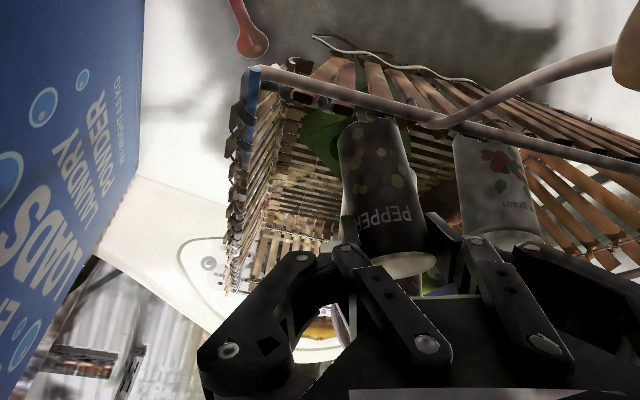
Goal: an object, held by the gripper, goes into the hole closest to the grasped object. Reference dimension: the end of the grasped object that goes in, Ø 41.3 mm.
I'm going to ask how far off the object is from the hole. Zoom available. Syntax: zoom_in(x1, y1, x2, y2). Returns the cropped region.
zoom_in(240, 0, 560, 320)
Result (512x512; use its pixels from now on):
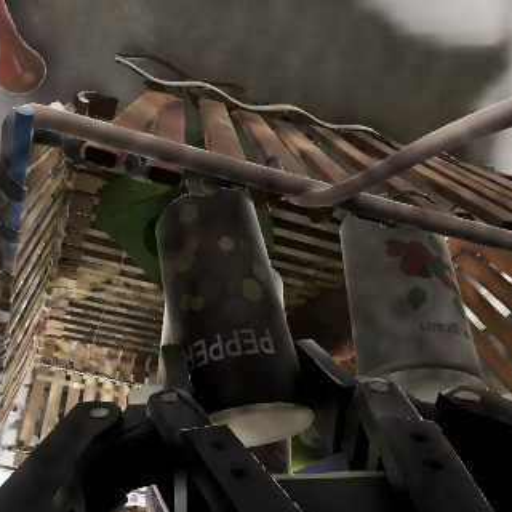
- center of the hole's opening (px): (187, 239)
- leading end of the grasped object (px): (203, 220)
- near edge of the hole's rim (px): (188, 205)
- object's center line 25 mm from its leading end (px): (214, 269)
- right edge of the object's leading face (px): (252, 214)
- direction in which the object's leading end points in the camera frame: [-0.09, -0.86, 0.50]
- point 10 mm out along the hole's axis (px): (186, 255)
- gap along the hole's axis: 9.1 mm
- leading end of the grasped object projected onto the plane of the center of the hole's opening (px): (204, 205)
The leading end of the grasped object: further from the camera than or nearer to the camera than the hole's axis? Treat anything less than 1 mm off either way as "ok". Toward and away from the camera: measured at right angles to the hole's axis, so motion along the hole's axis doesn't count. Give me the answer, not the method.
nearer
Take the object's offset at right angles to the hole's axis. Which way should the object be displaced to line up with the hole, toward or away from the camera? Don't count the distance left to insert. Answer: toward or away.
away
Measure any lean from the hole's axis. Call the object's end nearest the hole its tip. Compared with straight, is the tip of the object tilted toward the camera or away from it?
The tip is tilted 2.5° toward the camera.
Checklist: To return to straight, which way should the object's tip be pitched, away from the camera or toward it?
The tip should be pitched 2.5° away from the camera.
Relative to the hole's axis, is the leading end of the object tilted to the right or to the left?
left
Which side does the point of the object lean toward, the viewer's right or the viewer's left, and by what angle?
The viewer's left, 11.9°
